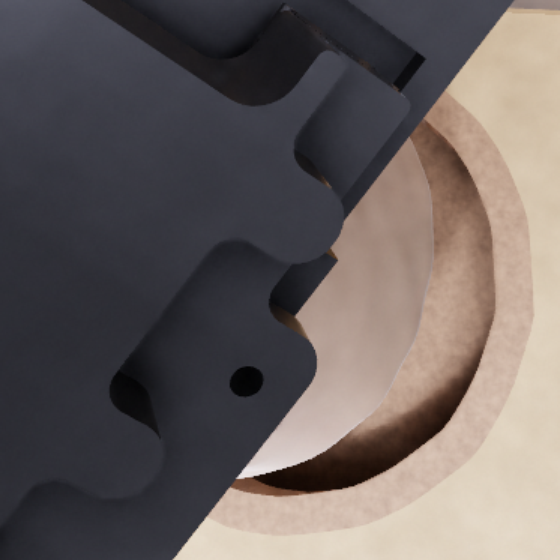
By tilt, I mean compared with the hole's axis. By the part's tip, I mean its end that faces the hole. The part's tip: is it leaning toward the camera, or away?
toward
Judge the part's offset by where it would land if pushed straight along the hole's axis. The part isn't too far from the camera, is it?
Yes, it is.
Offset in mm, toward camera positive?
-4 mm
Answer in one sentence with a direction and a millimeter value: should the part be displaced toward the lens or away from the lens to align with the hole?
It should be displaced 4 mm toward the lens.
